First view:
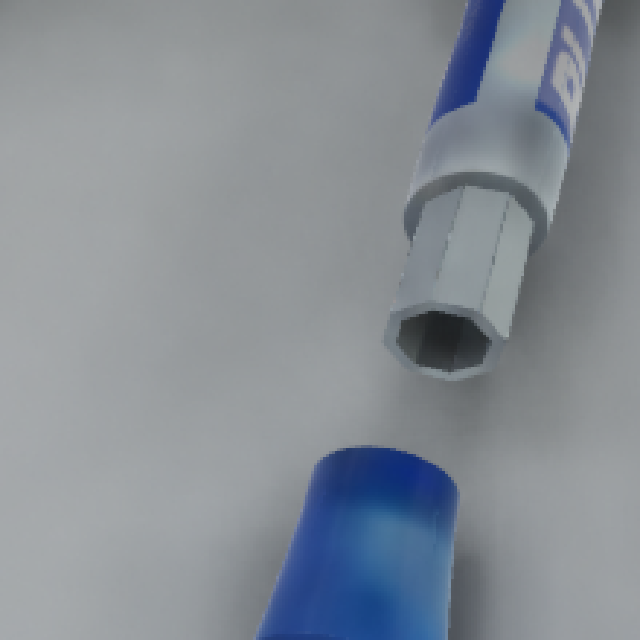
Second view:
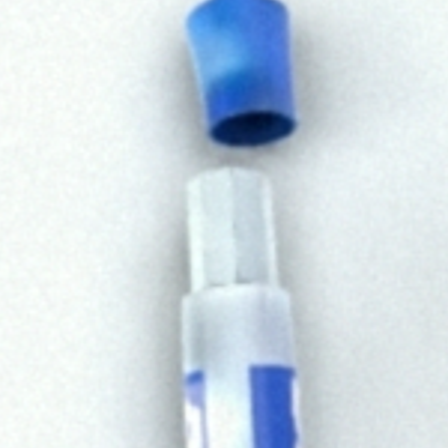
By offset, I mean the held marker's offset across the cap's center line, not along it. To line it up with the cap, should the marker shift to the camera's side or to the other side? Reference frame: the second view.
the other side
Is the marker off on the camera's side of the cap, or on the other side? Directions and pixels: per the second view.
the camera's side
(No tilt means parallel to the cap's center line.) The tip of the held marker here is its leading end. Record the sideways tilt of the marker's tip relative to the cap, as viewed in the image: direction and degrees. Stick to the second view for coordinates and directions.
Right, 3°
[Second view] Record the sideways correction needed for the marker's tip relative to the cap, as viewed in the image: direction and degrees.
Left, 3°
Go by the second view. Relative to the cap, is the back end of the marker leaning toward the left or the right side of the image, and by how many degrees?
Toward the left side, 3 degrees
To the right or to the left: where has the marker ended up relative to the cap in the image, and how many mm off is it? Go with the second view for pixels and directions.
To the left, 5 mm
